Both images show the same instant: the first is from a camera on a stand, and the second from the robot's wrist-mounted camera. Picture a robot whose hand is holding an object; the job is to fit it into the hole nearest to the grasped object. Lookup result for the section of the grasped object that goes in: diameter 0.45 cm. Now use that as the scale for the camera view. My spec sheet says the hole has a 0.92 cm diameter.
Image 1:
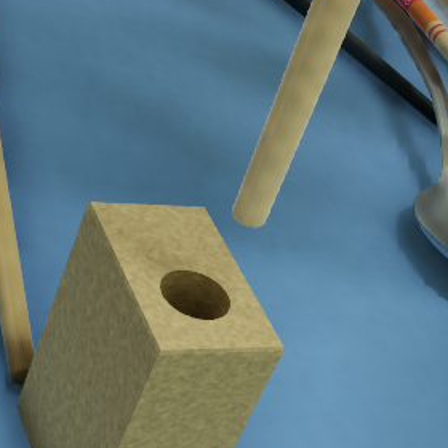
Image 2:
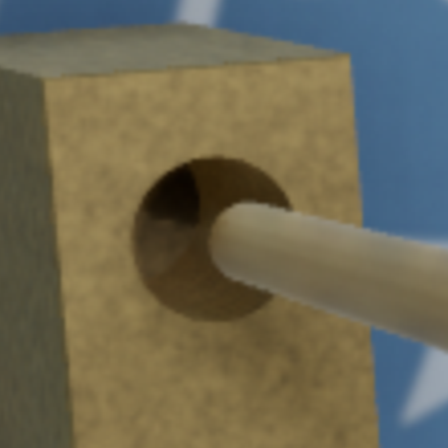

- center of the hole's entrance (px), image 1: [195, 294]
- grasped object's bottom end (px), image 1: [247, 218]
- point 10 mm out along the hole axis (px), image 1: [222, 232]
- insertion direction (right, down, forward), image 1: [-0.38, 0.75, 0.54]
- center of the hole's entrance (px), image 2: [215, 239]
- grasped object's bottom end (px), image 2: [245, 241]
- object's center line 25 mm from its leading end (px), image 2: [398, 285]
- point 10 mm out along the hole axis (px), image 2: [262, 256]
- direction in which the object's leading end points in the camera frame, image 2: [-0.51, -0.11, 0.85]
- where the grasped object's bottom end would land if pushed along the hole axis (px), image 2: [184, 220]
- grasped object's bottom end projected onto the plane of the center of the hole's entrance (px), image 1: [210, 301]
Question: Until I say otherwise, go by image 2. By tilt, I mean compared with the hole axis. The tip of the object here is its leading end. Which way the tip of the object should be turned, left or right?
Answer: It should be turned to the right.
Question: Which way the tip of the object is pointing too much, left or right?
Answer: It points too much to the left.
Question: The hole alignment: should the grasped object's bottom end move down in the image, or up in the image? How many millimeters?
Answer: down, 1.2 mm
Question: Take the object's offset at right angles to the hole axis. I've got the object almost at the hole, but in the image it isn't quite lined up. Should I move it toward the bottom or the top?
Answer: bottom
